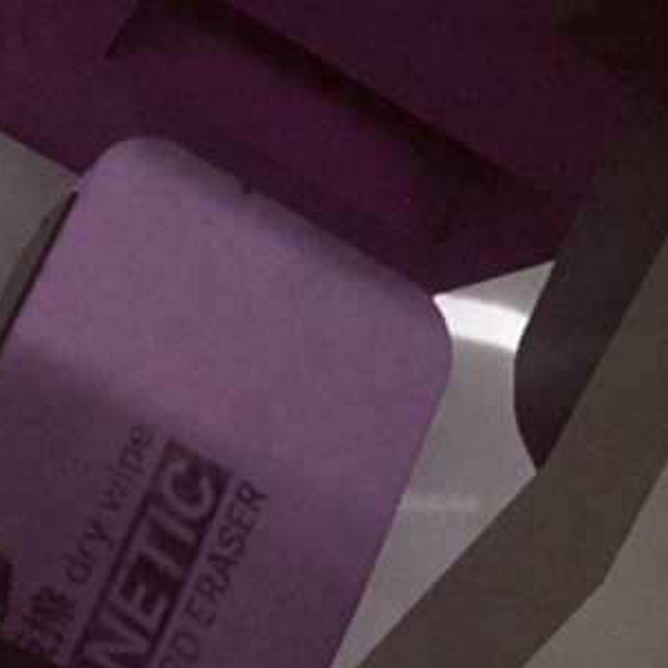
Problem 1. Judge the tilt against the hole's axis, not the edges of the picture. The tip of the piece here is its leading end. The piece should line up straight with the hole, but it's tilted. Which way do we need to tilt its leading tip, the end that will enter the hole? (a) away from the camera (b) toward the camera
b
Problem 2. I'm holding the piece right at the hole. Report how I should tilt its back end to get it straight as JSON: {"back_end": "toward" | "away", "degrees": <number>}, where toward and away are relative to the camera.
{"back_end": "away", "degrees": 4}
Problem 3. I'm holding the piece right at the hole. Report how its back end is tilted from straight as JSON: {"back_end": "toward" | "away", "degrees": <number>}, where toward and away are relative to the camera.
{"back_end": "toward", "degrees": 4}
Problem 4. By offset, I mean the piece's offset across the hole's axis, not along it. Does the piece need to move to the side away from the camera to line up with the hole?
No
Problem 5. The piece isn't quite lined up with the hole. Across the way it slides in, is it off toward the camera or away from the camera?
away
